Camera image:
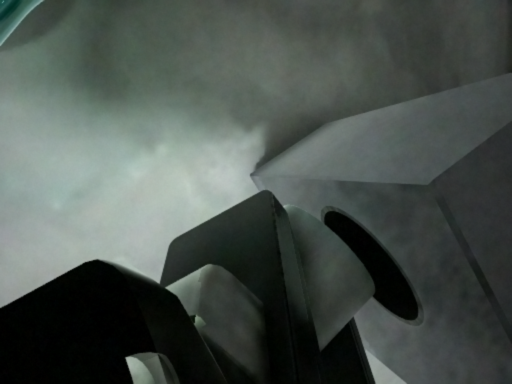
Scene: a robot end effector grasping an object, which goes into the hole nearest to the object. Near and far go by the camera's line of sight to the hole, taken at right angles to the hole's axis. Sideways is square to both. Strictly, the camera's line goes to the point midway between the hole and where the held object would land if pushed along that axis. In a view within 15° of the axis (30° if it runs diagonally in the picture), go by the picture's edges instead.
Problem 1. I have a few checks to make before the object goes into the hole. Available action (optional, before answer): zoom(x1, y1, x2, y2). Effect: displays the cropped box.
zoom(190, 104, 470, 384)
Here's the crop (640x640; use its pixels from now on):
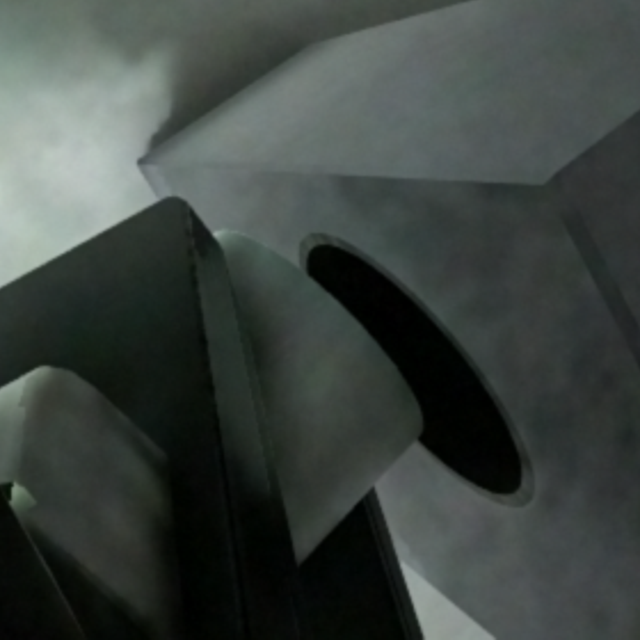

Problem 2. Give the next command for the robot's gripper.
Swing the object's tail end 8° toward the top of the picture, pivoting on its leading end. Move the object 7 mm toward the bottom of the picture. Then guide it straight in.

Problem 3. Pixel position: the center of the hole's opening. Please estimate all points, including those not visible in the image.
(403, 367)

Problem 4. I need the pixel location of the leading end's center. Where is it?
(311, 332)

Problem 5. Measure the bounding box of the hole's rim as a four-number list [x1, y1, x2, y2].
[306, 245, 522, 495]

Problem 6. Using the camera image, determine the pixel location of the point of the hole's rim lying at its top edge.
(309, 251)

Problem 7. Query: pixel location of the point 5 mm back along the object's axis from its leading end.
(269, 375)

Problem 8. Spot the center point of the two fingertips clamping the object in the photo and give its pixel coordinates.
(161, 394)

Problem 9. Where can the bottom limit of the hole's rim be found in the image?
(506, 495)

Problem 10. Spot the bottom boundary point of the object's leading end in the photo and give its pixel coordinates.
(417, 435)

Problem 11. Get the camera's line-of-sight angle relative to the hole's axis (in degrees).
73°

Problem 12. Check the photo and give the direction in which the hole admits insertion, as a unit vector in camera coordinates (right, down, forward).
[0.81, -0.55, 0.19]

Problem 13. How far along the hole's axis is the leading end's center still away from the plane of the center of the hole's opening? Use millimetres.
4 mm

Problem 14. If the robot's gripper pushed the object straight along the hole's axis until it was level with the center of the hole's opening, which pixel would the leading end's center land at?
(352, 302)
